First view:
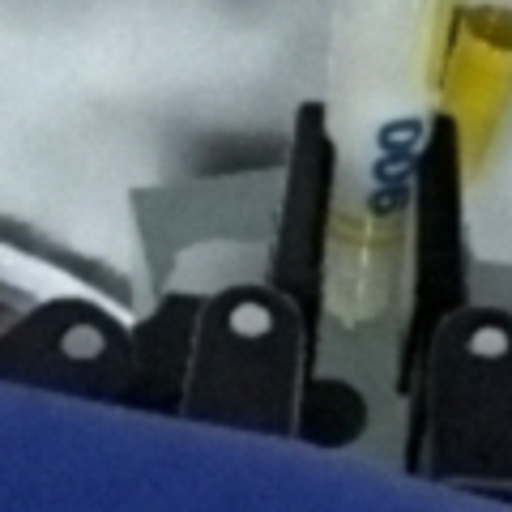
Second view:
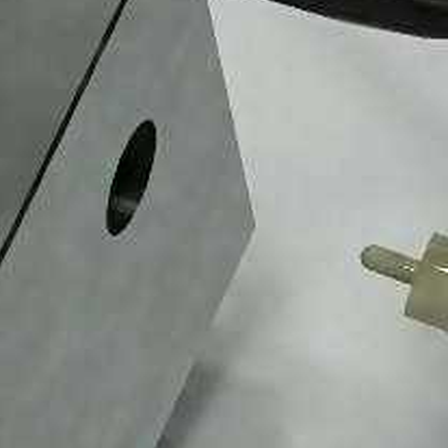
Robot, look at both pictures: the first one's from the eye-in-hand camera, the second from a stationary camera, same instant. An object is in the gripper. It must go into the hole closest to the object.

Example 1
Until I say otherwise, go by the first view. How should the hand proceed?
Tilt the object's tail end 5.1° right and 6.3° to the near side, pivoting on its leading end. Shift the object 0.7 mm right. Then push it straight in.
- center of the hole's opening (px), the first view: (328, 412)
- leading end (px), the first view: (350, 324)
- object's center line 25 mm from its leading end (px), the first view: (365, 218)
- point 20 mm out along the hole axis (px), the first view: (343, 361)
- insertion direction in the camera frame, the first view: [-0.15, 0.72, 0.68]
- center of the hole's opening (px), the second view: (131, 177)
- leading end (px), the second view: (361, 253)
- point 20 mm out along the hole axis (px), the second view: (274, 224)
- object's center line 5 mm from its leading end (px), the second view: (398, 267)
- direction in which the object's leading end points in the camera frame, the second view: [-0.91, -0.34, 0.24]
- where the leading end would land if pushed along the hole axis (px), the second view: (133, 178)
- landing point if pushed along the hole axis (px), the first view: (325, 409)
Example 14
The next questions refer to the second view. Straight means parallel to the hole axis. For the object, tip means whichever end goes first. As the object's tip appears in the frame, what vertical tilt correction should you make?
Tip tilted down
